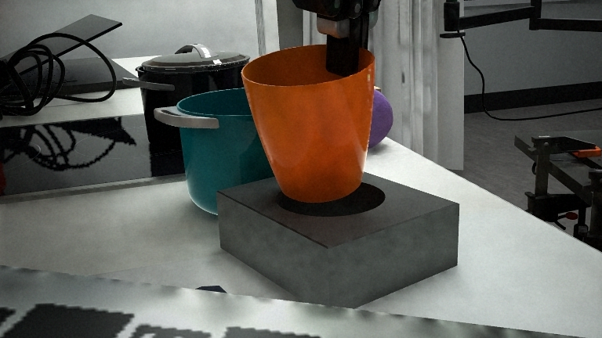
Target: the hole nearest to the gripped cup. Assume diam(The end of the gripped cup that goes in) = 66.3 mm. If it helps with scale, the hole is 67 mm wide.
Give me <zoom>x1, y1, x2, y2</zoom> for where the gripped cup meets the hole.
<zoom>210, 40, 440, 270</zoom>
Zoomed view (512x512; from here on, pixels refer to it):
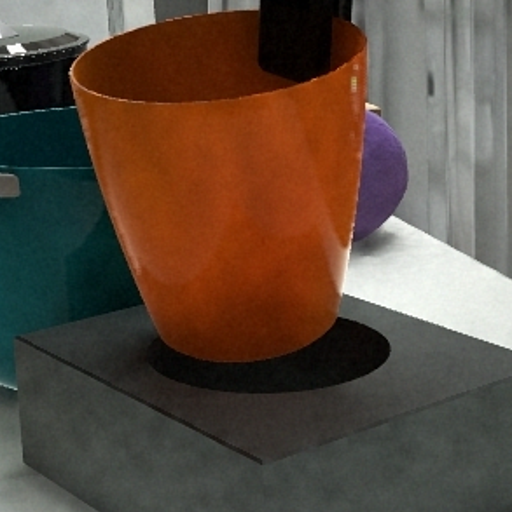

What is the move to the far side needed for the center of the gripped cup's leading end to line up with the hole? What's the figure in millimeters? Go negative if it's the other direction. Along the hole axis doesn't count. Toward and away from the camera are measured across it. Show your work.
Lower end at [247, 318], hole at [267, 348]
Gap along the axis ≈ 4.5 mm
Pushed straight in, it lands at [248, 333]
Its miss has a component of 15.5 px to the far side
Scale that way ≈ 1.19 px/mm
Offset = 15.5 / 1.19 = 13.0 mm
Answer: -13.0

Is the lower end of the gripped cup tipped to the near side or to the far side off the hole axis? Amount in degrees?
far side, 10°

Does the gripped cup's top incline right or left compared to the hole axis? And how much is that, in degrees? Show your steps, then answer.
Lower end at [247, 318]
50 mm back along its center line: [228, 155]
If it were straight, that would be at [242, 145]
The difference has a component of 13.8 px left
At about 3.7 px/mm, that's 13.8 / 3.7 = 3.7 mm
Its top leans asin(3.7 / 50) = 4° that way, so its lower end points right
Answer: left, 4°

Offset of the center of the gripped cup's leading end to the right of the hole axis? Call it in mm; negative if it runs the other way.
-5.4

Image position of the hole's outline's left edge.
[146, 352]

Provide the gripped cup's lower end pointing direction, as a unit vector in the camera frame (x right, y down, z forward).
[0.12, 0.89, 0.45]

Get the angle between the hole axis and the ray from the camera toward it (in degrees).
70°
